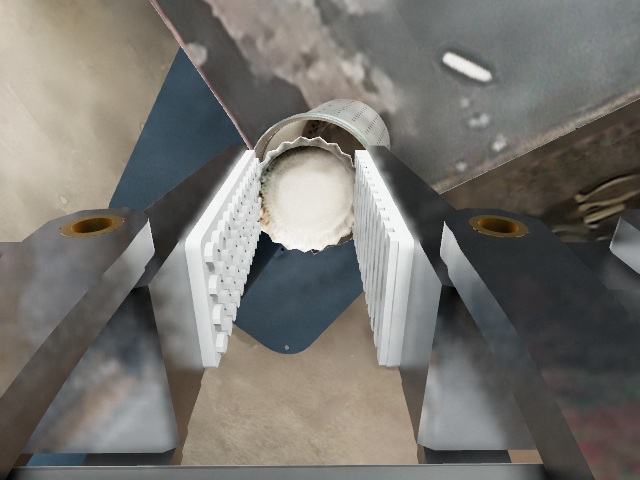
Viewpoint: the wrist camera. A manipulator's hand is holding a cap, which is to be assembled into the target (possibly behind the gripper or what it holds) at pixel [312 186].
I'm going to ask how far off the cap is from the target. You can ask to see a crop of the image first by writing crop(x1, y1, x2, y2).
crop(210, 50, 480, 320)
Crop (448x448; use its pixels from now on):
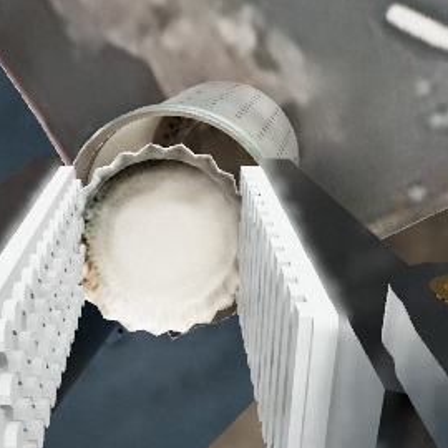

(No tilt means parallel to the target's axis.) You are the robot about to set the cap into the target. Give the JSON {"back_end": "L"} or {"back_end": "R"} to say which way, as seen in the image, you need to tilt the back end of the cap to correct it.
{"back_end": "L"}

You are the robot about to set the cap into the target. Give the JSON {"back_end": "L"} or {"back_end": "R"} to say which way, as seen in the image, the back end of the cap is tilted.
{"back_end": "R"}

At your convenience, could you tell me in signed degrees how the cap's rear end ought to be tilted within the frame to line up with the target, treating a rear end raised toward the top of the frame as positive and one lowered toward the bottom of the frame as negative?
-4.4°

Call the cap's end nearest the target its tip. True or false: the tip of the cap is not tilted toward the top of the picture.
True
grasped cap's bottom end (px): (161, 235)
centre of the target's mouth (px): (169, 225)
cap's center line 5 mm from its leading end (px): (160, 243)
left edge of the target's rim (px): (65, 218)
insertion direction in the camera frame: [0.22, -0.41, 0.88]
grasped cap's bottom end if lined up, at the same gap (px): (161, 235)
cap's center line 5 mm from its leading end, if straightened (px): (153, 245)
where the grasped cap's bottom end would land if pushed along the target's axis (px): (169, 225)
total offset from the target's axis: 0.1 mm
